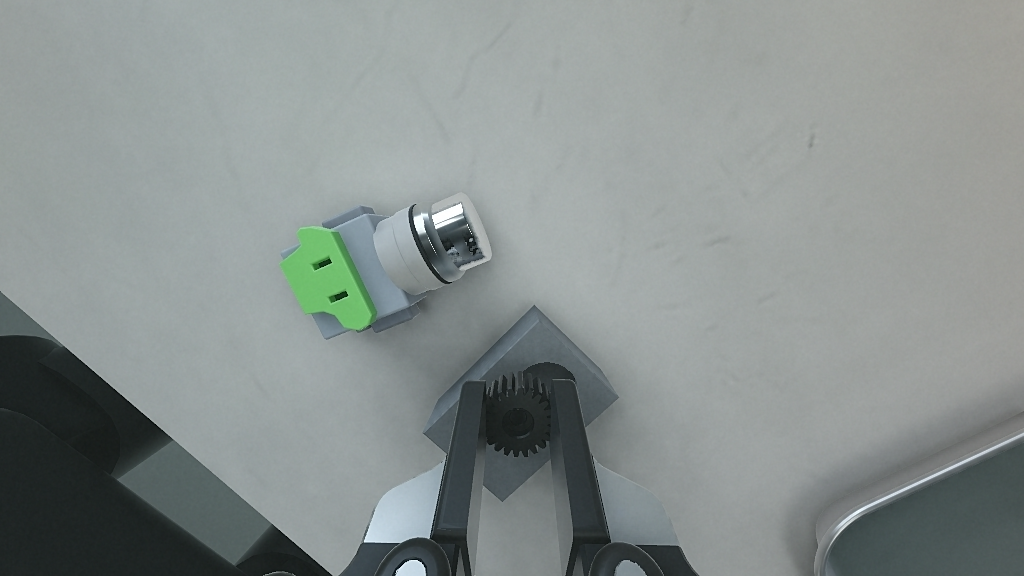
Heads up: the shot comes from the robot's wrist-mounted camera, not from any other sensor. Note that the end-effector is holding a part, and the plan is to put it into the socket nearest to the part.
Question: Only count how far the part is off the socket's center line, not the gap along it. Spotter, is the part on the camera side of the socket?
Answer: Yes

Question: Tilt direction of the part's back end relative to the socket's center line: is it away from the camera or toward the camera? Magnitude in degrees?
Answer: toward, 2.5°
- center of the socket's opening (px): (546, 393)
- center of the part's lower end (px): (518, 403)
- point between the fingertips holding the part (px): (518, 403)
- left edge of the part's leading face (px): (484, 406)
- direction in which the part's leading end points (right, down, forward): [0.02, -0.11, 0.99]
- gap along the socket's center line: 11.9 mm
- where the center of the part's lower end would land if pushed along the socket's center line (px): (517, 385)
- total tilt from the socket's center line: 2.5°
